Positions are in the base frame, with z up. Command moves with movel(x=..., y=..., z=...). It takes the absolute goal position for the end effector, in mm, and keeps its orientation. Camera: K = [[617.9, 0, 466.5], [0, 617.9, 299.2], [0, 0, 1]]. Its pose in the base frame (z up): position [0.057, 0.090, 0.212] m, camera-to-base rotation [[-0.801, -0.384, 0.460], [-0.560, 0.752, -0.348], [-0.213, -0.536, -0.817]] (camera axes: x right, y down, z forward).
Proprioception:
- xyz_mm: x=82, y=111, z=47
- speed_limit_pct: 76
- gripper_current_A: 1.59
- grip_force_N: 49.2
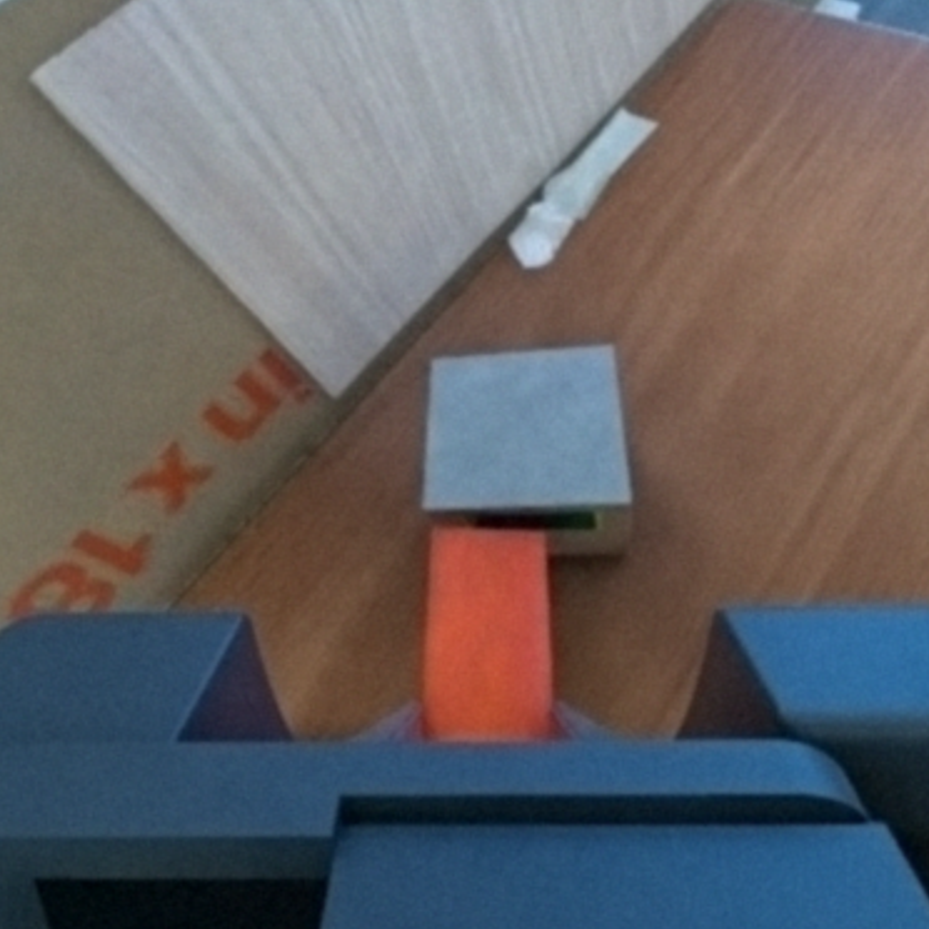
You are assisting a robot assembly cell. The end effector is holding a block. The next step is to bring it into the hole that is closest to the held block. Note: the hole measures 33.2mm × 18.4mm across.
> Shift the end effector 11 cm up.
movel(x=82, y=111, z=157)
